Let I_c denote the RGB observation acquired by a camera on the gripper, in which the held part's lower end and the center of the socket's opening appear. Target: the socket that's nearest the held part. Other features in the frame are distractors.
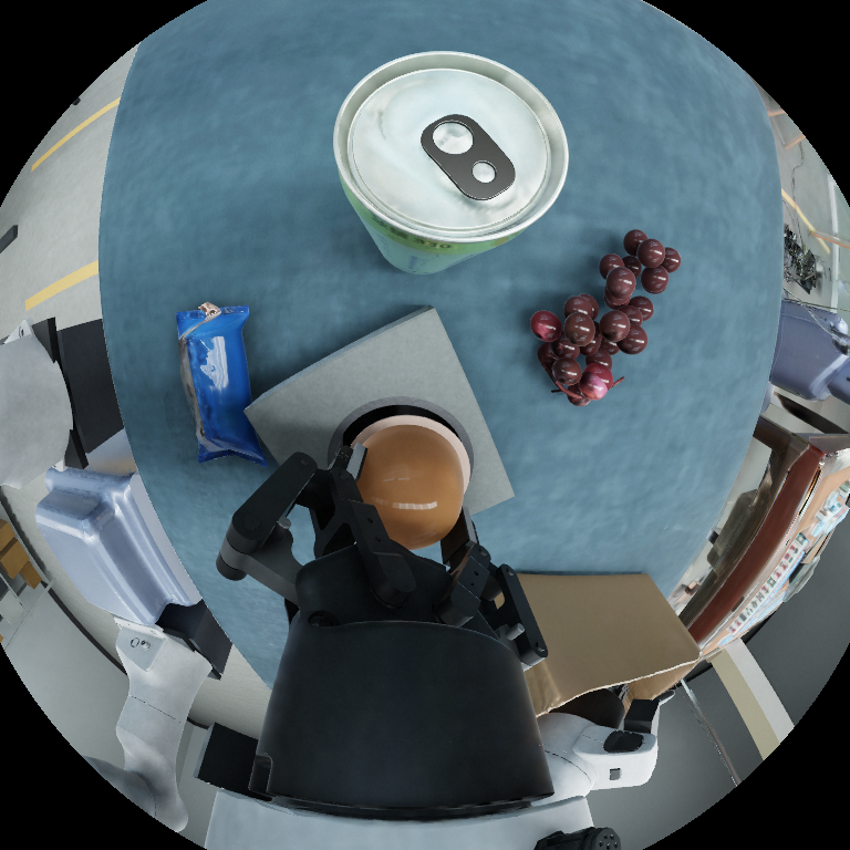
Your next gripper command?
Tilt the held part's rear end 3° to the far side, pivoting on its leading end. Move the held part 4 mm left and 3 mm to the near side. Then push it straight in.
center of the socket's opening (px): (400, 466)
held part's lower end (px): (407, 474)
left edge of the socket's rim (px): (335, 467)
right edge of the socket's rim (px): (465, 465)
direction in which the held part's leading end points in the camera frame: [-0.04, -0.36, 0.93]
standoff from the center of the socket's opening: 4 mm
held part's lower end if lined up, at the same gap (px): (400, 470)
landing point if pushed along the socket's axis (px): (406, 470)
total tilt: 3°
